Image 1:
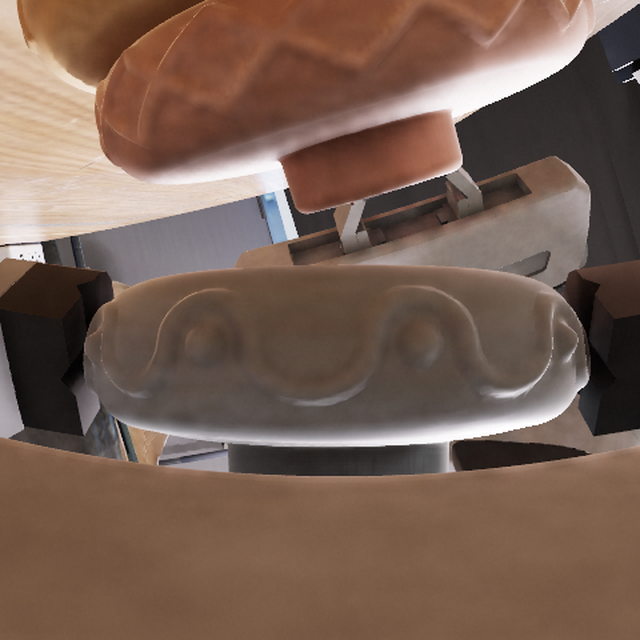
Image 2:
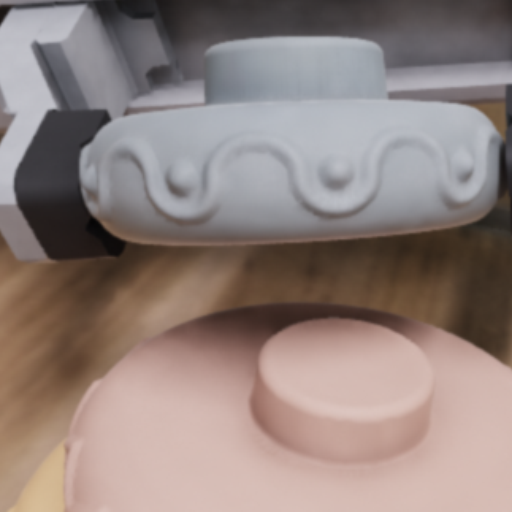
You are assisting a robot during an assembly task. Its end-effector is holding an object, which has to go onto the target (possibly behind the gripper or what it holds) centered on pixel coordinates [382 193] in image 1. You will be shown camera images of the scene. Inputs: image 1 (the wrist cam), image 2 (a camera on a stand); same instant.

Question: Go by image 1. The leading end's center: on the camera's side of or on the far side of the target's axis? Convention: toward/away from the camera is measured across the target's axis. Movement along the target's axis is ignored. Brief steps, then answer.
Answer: Image 1: leading end at (336, 308), target at (382, 193)
Image 2: leading end at (306, 229), target at (349, 359)
Let g be the gap along the axis, d the offset away from image 1's camera, and s the offset to the right in image 1
s ≈ -10.5 mm
In image 1 it looks 13.1 mm out along the axis: 1.0 g - 0.01 d = 13.1
In image 2 it looks 18.4 mm out along the axis: 0.84 g - 0.54 d - 0.04 s = 18.4
Solving: g = 13.0 mm, d = -13.1 mm
So: camera's side
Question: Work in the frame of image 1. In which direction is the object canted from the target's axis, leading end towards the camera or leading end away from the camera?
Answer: away
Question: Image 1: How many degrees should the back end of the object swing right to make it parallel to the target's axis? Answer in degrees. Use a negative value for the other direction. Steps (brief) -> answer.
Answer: Leading end at (336, 308)
20 mm back along its center line: (338, 458)
If it were straight, that would be at (378, 443)
The difference has a component of 38.5 px left
At about 7.97 px/mm, that's 38.5 / 7.97 = 4.8 mm
Its back end leans asin(4.8 / 20) = 14° that way, so its leading end points right
So: 14
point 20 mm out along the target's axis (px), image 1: (419, 318)
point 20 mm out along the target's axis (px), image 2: (369, 236)
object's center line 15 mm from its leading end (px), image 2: (299, 128)
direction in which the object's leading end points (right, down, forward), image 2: [0.04, 0.99, 0.13]
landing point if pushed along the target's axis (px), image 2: (297, 303)
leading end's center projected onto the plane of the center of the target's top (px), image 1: (309, 214)
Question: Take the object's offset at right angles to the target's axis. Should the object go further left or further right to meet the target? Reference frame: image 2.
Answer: right
